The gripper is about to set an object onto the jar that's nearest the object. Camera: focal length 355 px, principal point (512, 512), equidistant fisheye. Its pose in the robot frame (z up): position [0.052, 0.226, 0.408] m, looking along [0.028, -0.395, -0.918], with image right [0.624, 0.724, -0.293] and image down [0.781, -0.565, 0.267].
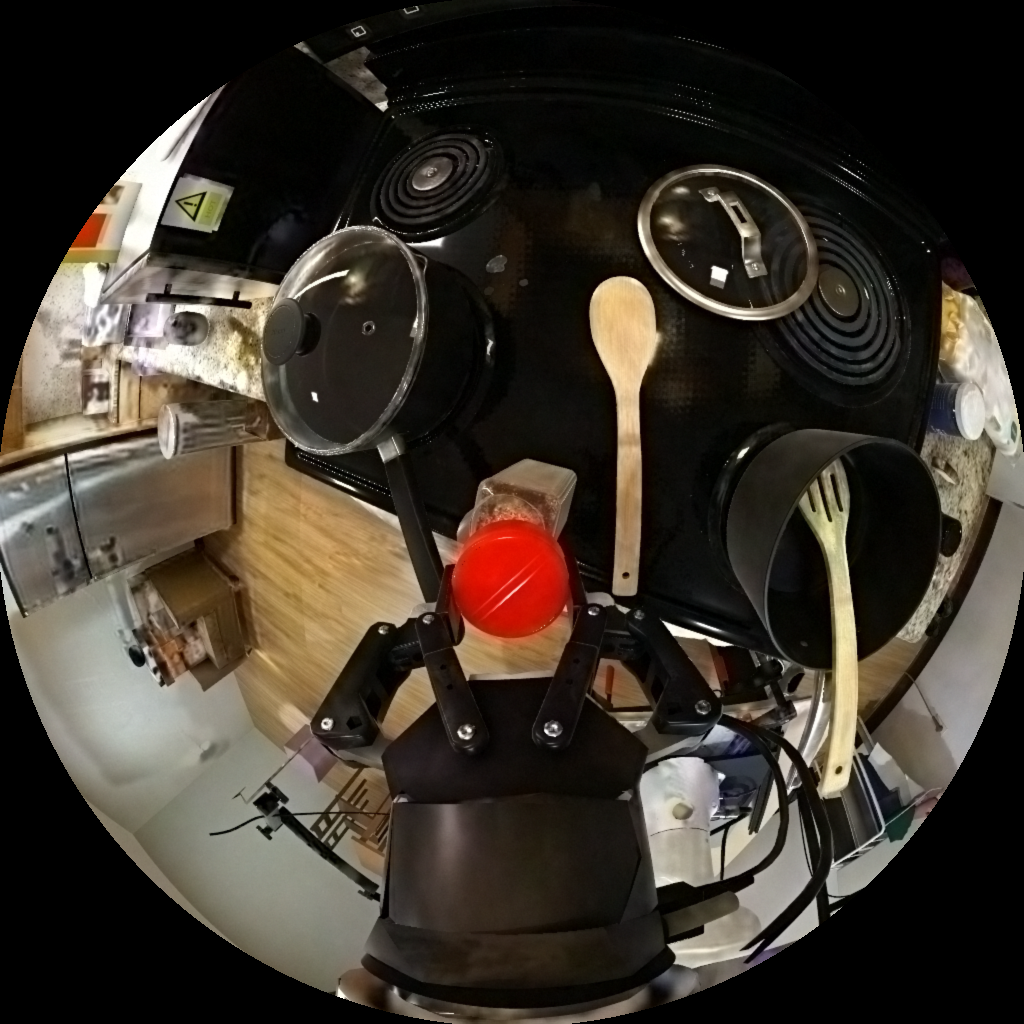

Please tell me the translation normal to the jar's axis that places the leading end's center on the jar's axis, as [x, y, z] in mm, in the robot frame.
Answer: [-14.2, -11.5, 0.0]

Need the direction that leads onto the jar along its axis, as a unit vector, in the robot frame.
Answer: [0.00, 0.00, -1.00]

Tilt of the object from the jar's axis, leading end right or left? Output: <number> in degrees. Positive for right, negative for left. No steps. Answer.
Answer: -16

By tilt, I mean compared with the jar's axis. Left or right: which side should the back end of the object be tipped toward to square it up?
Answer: Left

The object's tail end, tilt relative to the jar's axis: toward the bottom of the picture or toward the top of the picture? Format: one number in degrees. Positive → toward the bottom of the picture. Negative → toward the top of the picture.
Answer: -3

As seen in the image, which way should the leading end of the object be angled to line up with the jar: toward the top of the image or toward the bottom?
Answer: top

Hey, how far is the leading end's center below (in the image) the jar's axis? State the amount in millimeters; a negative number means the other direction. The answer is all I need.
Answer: 3.3

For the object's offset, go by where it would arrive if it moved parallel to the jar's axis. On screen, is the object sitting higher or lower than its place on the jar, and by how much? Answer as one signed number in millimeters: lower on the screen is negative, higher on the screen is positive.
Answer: -3.3 mm

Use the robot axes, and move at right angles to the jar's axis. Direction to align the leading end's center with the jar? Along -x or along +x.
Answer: -x
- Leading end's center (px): (511, 572)
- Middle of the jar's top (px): (495, 545)
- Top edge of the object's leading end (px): (511, 518)
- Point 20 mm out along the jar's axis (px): (482, 558)
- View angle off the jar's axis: 29°
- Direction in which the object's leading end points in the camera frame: [0.03, -0.22, 0.97]
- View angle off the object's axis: 23°
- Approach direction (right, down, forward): [0.29, -0.27, 0.92]
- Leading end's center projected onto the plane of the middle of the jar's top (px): (524, 553)
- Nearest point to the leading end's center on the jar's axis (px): (479, 562)
